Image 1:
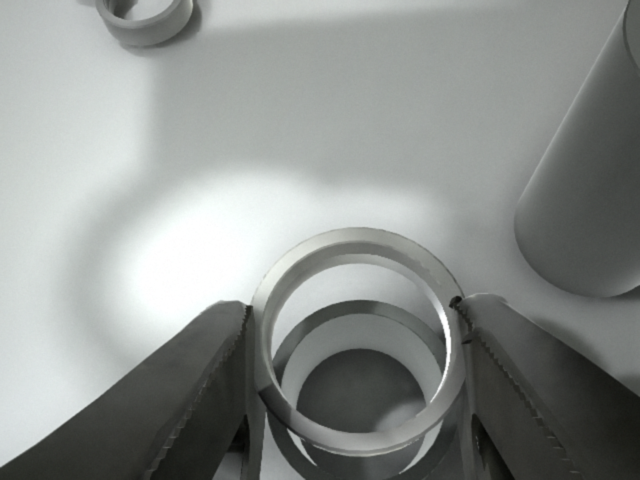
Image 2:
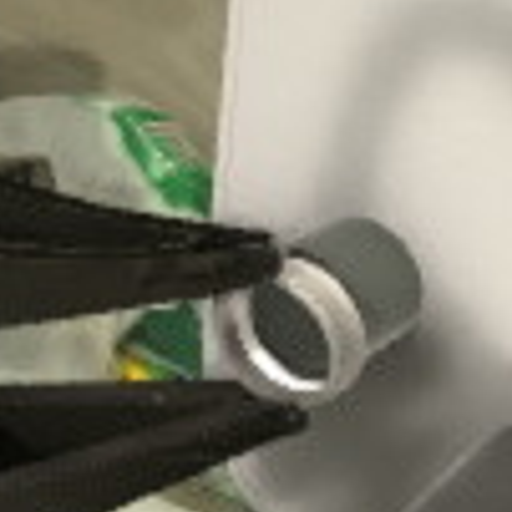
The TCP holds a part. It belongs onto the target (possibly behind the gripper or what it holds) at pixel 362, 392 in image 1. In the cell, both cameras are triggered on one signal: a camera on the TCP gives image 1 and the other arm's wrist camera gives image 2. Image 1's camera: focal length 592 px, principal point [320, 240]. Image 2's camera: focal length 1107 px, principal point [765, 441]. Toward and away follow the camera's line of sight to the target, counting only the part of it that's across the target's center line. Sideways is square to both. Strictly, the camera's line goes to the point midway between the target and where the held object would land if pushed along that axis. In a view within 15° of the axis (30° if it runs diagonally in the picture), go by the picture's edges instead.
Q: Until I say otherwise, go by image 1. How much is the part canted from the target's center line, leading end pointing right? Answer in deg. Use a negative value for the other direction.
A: 0.6
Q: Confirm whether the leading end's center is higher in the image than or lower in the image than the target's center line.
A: higher
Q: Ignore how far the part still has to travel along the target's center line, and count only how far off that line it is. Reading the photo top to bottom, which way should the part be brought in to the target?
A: Toward the bottom
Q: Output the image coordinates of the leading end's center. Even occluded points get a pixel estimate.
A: [358, 346]
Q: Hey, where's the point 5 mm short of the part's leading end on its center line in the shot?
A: [357, 337]
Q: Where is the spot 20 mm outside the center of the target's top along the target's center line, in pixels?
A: [364, 361]
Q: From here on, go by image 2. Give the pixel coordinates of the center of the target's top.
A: [301, 314]
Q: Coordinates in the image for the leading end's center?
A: [303, 326]
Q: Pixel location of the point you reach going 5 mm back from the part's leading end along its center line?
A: [285, 336]
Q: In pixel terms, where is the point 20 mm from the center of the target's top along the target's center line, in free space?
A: [230, 354]
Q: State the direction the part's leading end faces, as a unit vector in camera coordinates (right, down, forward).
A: [0.27, -0.43, 0.86]
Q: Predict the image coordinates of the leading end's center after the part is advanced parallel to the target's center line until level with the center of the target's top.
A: [323, 315]
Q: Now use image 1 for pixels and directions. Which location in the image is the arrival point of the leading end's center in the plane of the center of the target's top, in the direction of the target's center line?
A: [358, 356]
